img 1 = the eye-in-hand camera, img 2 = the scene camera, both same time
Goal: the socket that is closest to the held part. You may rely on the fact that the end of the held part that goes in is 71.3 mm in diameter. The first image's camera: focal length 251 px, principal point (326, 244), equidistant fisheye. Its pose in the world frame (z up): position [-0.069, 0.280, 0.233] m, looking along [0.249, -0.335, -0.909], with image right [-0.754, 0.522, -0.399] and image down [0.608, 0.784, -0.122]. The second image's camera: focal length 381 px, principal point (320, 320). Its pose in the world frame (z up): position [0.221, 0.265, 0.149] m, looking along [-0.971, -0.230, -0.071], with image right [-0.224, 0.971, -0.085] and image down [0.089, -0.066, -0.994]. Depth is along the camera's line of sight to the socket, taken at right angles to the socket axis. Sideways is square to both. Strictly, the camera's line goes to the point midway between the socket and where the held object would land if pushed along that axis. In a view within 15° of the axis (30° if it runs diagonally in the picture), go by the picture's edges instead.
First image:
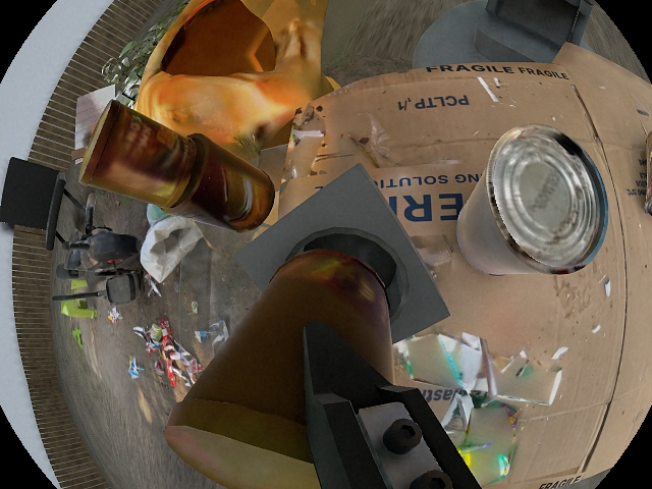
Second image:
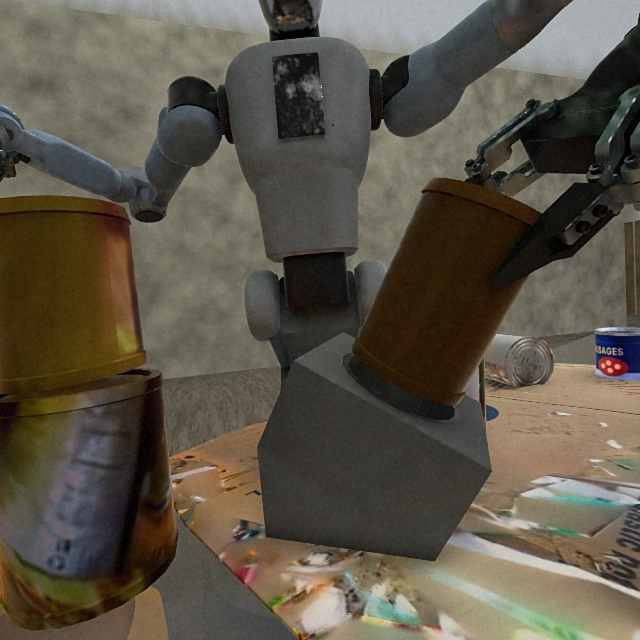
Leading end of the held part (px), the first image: (328, 303)
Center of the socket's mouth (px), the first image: (344, 289)
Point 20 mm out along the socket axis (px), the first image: (340, 307)
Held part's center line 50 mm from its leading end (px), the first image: (311, 364)
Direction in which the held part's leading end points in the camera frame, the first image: [0.15, -0.32, 0.94]
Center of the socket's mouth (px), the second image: (400, 384)
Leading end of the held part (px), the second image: (403, 372)
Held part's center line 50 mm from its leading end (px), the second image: (441, 298)
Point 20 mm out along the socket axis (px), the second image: (414, 357)
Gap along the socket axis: 10.6 mm
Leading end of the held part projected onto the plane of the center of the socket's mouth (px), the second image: (396, 387)
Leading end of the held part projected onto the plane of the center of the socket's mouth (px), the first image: (330, 294)

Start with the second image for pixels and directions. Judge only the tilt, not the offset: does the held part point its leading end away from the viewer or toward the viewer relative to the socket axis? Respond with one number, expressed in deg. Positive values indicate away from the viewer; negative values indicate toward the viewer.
-1

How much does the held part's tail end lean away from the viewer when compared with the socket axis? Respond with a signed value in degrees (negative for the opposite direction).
1

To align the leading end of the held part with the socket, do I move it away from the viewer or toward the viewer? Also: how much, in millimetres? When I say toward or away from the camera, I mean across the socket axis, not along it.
Away, 9.1 mm

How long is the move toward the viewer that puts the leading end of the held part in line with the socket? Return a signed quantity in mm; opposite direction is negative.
-9.1

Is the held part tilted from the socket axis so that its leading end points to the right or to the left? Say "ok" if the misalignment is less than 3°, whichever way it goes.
ok
